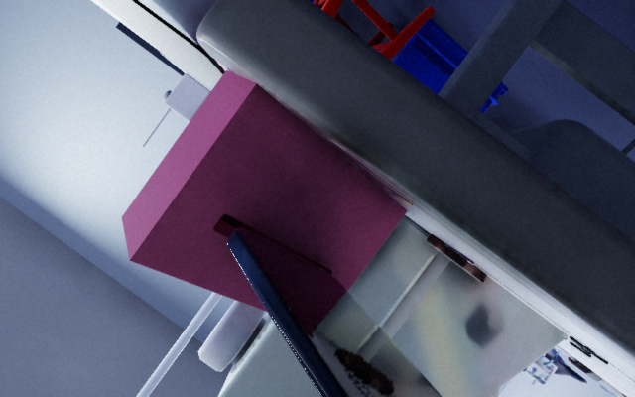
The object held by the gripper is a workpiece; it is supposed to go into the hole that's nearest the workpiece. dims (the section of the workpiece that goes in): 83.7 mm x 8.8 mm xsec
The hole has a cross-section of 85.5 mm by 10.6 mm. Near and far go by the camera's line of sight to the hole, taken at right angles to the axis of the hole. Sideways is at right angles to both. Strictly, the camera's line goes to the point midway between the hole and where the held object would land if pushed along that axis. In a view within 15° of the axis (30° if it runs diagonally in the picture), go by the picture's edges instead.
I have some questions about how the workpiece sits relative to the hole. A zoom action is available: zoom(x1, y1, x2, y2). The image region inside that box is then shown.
zoom(170, 87, 480, 397)
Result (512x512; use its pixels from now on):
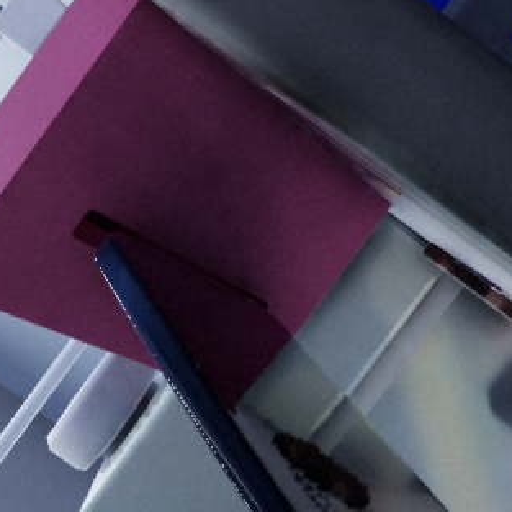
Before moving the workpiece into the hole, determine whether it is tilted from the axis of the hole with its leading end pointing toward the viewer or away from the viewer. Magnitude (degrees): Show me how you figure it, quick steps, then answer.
If it were straight, the workpiece would be seen about 40° from end-on
It's seen about 43° from end-on
Its back end leans 43 - 40 = 3° away from the viewer, so its leading end points toward the viewer
Final answer: toward, 3°
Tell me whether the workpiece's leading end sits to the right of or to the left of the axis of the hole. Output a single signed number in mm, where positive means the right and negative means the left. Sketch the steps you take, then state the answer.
Leading end at (186, 278), hole at (181, 274)
Gap along the axis ≈ 3.0 mm
Pushed straight in, it lands at (182, 273)
Its miss has a component of 0.9 px to the right
Scale that way ≈ 3.01 px/mm
Offset = 0.9 / 3.01 = 0.3 mm
Final answer: 0.3
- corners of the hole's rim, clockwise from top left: (90, 207), (270, 304), (253, 326), (69, 236)
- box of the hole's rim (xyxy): [69, 207, 270, 326]
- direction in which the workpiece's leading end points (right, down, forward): [-0.50, -0.43, 0.76]
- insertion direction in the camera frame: [-0.48, -0.39, 0.79]
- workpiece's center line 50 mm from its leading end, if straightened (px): (260, 370)
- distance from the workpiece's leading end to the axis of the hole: 0.3 mm
